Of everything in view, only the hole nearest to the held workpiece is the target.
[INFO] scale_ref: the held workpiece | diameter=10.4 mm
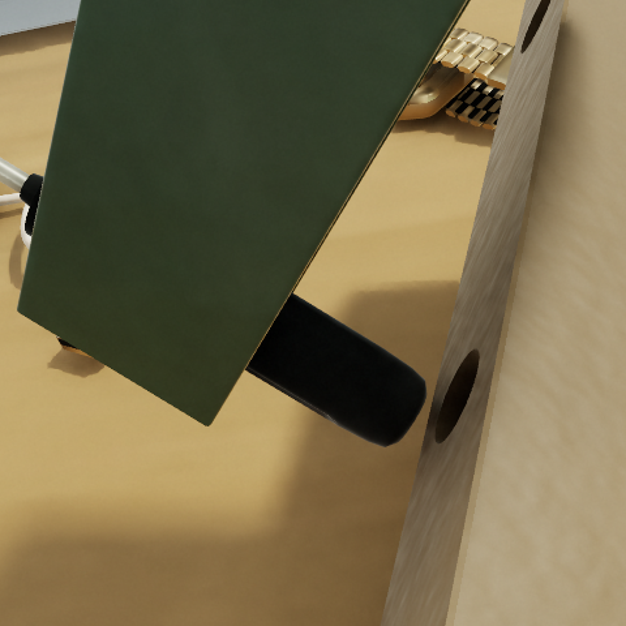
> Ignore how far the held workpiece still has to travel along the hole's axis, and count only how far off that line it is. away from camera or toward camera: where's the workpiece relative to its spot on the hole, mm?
away from camera, 9 mm

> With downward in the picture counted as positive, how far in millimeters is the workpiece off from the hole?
+4 mm

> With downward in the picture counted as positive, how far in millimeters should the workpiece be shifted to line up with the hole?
-4 mm

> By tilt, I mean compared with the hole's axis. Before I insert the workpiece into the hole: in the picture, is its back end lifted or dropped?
Lifted

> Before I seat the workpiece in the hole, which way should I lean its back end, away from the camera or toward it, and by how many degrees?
Toward the camera, by 2 degrees.
